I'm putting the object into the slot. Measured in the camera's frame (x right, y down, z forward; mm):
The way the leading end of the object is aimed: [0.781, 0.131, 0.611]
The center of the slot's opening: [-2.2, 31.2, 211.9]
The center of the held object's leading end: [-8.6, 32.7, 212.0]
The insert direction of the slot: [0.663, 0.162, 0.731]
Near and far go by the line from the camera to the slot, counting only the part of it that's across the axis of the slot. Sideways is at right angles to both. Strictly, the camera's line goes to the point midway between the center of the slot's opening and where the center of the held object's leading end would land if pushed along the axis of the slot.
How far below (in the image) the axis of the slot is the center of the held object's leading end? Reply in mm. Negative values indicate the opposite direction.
1.9

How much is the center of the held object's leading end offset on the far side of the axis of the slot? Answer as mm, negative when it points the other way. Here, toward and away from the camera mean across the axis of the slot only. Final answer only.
5.0

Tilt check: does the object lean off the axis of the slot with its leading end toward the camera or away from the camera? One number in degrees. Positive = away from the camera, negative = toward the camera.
-10

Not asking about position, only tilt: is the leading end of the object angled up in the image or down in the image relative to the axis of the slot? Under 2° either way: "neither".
neither
